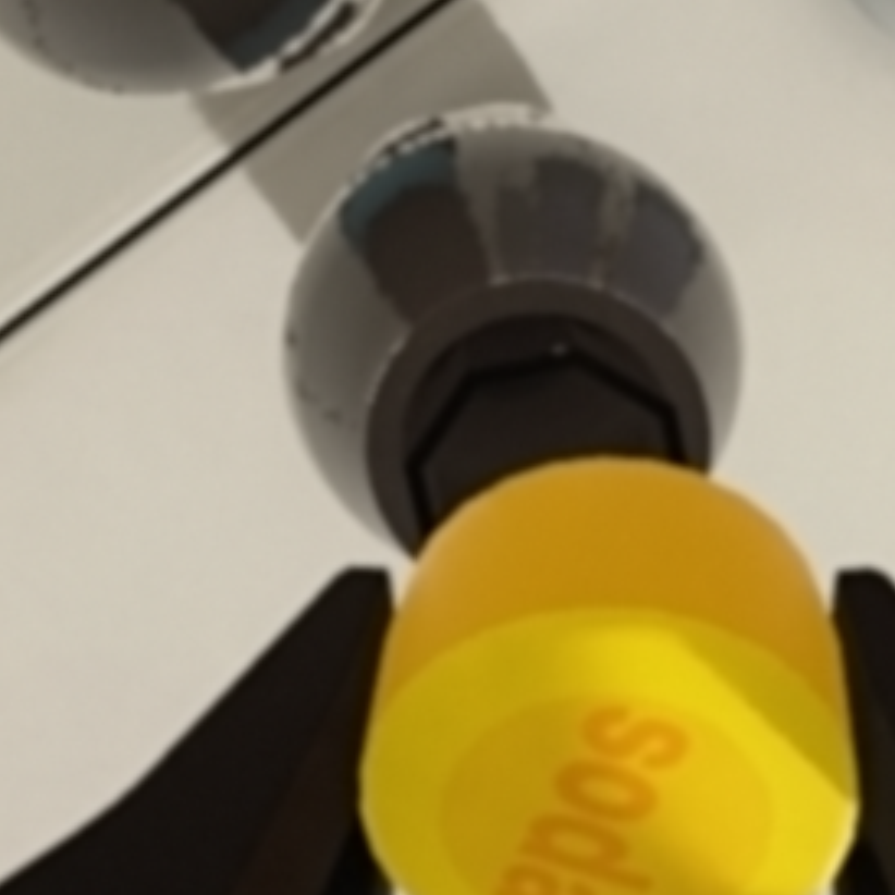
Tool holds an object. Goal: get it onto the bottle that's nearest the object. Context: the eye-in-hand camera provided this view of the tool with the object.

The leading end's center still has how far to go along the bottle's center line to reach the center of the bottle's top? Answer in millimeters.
Unclear when looking along the axis: about 20 to 34 mm. A side view would settle it.
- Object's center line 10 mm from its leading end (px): x=610, y=733
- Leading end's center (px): x=612, y=645
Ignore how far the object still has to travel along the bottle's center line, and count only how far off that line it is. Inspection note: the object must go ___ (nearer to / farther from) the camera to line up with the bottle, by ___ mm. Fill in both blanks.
Nearer to, 4.9 mm
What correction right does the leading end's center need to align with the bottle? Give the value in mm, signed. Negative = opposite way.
-1.0
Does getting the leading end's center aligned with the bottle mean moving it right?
No
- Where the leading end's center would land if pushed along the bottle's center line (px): x=580, y=544
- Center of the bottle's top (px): x=551, y=491
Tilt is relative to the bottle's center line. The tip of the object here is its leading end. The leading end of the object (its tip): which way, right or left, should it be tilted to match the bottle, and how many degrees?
Left, 9.8°
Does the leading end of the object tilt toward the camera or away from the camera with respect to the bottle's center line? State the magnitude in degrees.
11.2° toward
